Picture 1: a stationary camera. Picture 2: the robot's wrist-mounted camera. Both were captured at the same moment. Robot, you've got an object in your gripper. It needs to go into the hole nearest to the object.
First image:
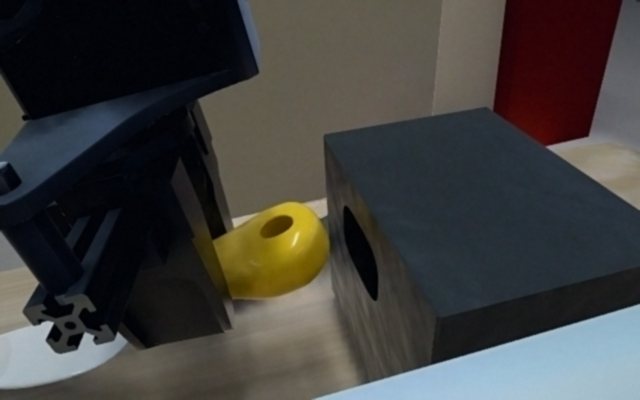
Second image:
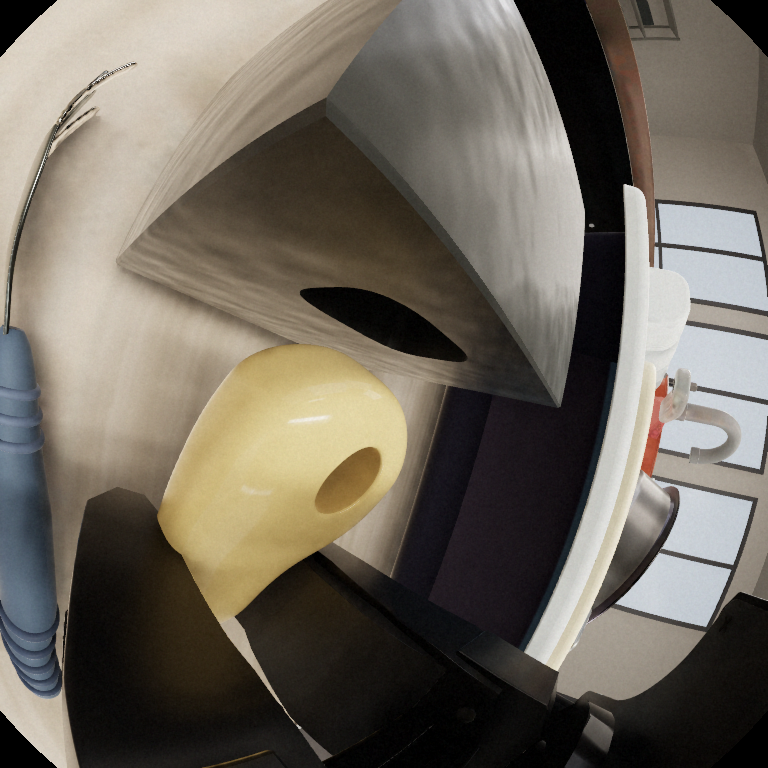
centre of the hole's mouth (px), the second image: (391,330)
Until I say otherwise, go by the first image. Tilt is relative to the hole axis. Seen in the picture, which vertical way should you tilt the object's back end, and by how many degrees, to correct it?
Up, 9°
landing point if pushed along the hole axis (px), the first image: (350,224)
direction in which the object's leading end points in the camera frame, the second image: [0.60, -0.80, -0.01]
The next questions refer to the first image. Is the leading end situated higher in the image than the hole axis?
yes
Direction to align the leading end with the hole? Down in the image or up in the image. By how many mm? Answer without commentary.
down, 7.6 mm
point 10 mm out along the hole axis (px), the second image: (372,395)
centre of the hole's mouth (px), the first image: (359,251)
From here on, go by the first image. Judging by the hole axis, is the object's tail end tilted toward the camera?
no
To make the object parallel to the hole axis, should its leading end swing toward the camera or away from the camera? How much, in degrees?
away, 19°
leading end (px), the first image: (325,230)
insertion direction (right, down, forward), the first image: [0.96, -0.19, 0.19]
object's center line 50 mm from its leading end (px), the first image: (167,292)
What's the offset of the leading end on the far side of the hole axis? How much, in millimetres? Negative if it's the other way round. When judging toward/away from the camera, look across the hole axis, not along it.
+3.1
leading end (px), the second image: (365,368)
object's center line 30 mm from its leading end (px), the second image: (239,543)
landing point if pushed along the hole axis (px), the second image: (383,311)
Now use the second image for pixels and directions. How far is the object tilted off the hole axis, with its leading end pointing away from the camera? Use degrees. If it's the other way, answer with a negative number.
-6
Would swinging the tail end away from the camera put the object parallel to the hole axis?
no
